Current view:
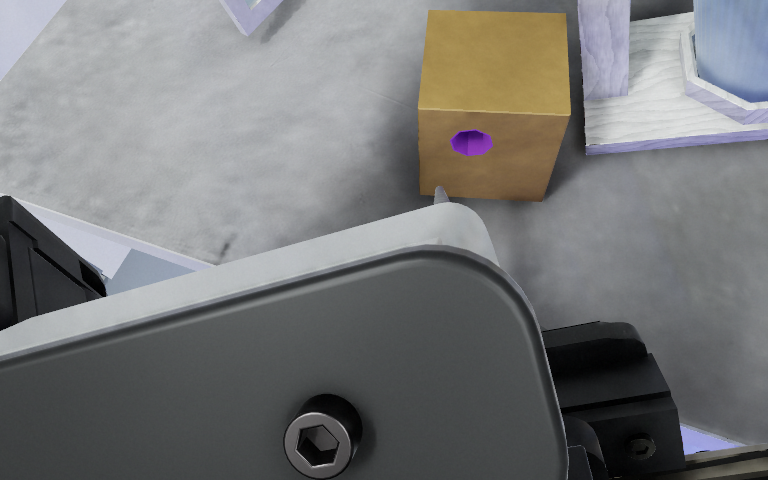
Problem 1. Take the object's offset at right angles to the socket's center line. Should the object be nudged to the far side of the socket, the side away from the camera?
Yes
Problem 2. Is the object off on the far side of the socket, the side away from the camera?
No
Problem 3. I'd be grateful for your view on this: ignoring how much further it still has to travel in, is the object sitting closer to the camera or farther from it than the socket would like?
closer
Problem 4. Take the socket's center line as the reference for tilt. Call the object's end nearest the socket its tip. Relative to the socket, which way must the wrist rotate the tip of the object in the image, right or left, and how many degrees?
Right, 12 degrees
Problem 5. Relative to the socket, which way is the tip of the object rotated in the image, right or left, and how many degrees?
Left, 12 degrees
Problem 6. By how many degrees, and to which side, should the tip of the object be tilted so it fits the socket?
12° to the right
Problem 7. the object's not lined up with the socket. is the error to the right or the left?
to the left
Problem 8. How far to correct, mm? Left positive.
-11.6 mm
